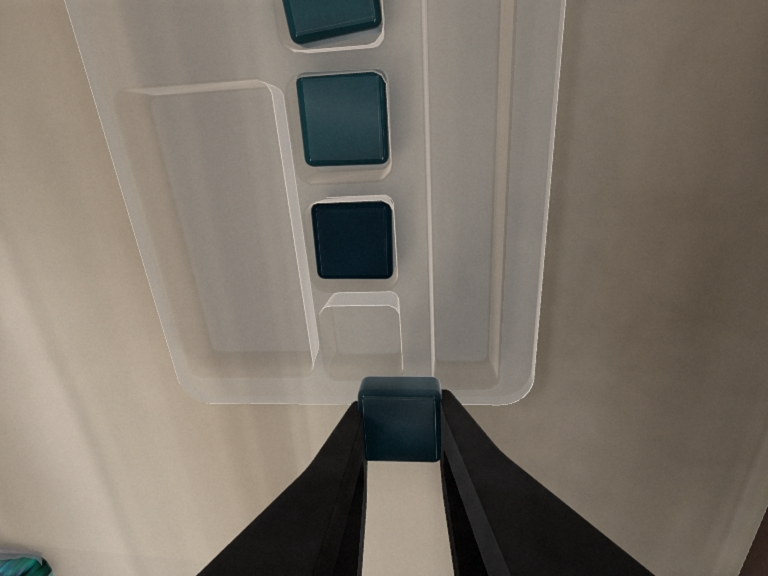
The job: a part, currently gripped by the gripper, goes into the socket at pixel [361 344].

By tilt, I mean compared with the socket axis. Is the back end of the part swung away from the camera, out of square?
No

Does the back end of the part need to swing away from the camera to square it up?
Yes

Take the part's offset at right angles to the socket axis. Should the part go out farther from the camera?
No

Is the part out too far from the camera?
Yes

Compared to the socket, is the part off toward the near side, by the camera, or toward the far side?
Toward the far side, 11.8 mm.

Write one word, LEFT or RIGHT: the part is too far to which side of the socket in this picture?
RIGHT

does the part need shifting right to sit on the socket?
no

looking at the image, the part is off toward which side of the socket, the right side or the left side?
the right side
